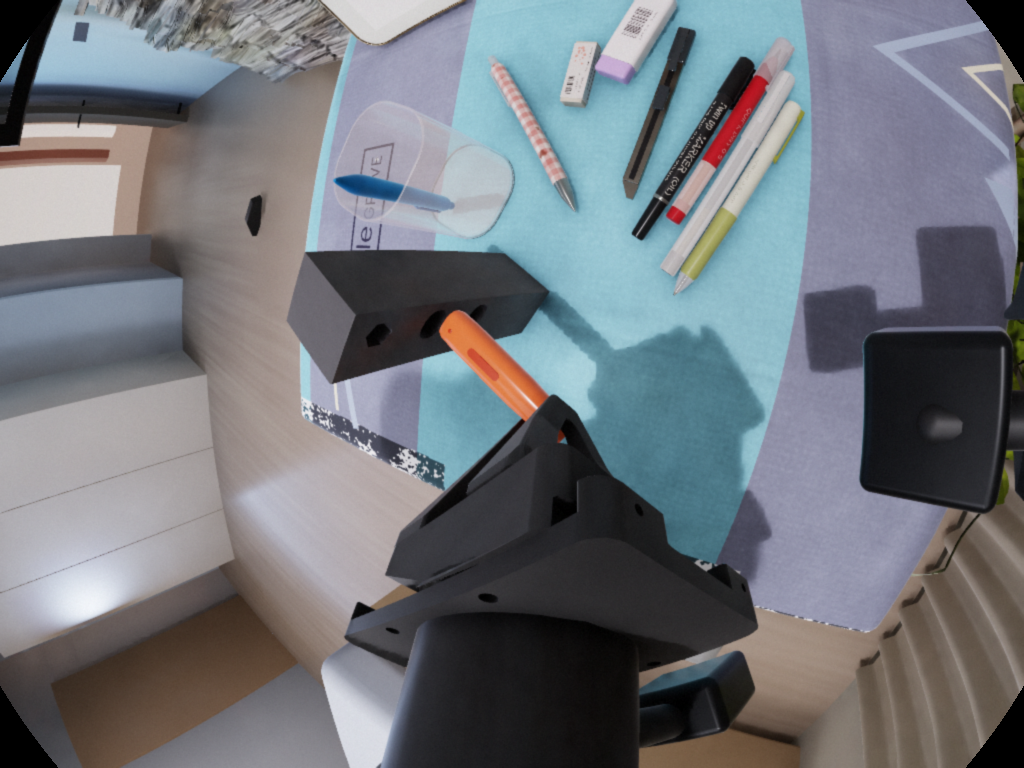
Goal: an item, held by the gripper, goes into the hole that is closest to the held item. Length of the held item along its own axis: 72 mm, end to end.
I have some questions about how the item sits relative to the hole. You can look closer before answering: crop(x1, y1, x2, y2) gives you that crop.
crop(390, 230, 560, 400)
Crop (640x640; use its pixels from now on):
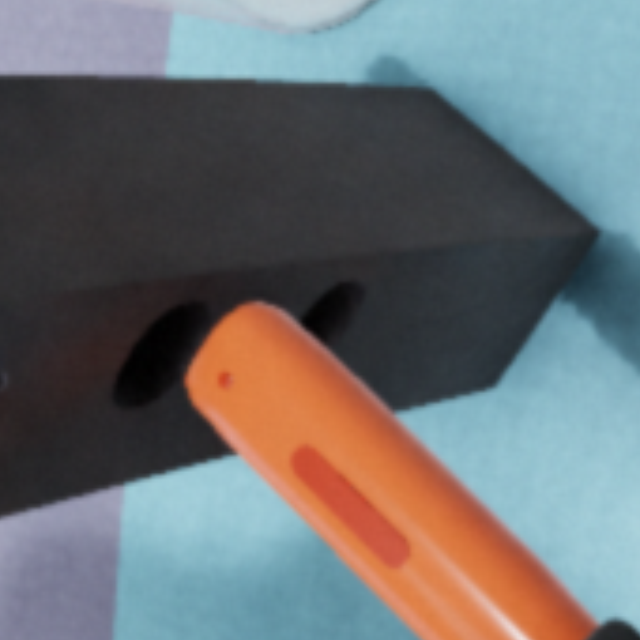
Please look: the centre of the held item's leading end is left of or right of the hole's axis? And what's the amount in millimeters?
right, 6.3 mm
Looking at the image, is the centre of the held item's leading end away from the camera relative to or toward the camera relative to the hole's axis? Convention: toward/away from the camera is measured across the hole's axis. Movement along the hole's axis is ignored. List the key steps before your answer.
Leading end at (221, 341), hole at (162, 356)
Gap along the axis ≈ 6.0 mm
Pushed straight in, it lands at (190, 309)
Its miss has a component of 13.4 px toward the camera
Scale that way ≈ 3.9 px/mm
Offset = 13.4 / 3.9 = 3.4 mm
=> toward
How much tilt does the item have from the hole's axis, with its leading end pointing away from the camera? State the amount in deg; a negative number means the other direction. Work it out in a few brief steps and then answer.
Leading end at (221, 341)
30 mm back along its center line: (395, 513)
If it were straight, that would be at (391, 510)
The difference has a component of 6.1 px away from the camera
At about 2.76 px/mm, that's 6.1 / 2.76 = 2.2 mm
Its tail end leans asin(2.2 / 30) = 4° that way, so its leading end points toward the camera
=> -4
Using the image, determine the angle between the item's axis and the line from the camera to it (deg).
67°
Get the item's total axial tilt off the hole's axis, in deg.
4°
